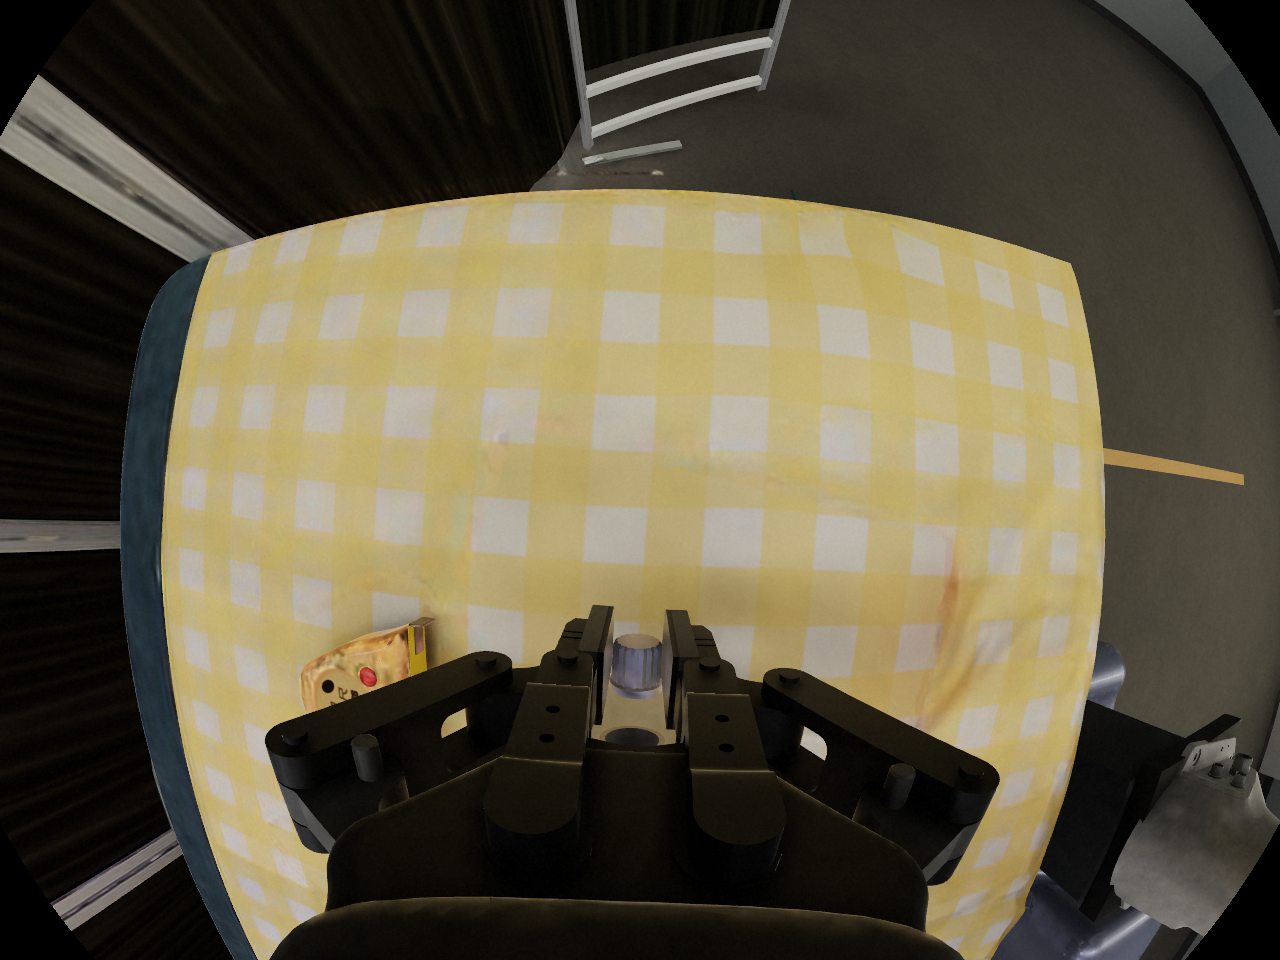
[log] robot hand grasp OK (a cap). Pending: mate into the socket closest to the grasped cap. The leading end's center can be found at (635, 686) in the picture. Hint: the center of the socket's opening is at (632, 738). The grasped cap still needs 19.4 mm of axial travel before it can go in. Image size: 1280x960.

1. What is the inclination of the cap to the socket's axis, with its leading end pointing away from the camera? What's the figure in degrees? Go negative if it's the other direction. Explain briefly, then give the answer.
If it were straight, the cap would be seen about 70° from end-on
It's seen about 63° from end-on
Its rear end leans 70 - 63 = 7° towards the camera, so its leading end points away from the camera
So: 7

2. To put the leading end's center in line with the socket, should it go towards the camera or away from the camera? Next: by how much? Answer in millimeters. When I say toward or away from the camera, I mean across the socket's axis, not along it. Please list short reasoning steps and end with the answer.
Leading end at (635, 686), socket at (632, 738)
Gap along the axis ≈ 19.4 mm
Pushed straight in, it lands at (633, 739)
Its miss has a component of 0.5 px towards the camera
Scale that way ≈ 1.28 px/mm
Offset = 0.5 / 1.28 = 0.4 mm
So: Away, 0.4 mm
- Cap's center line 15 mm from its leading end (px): (637, 644)
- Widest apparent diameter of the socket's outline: 54 px
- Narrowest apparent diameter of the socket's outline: 23 px
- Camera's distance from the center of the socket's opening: 17.3 cm
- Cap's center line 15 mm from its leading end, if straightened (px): (637, 643)
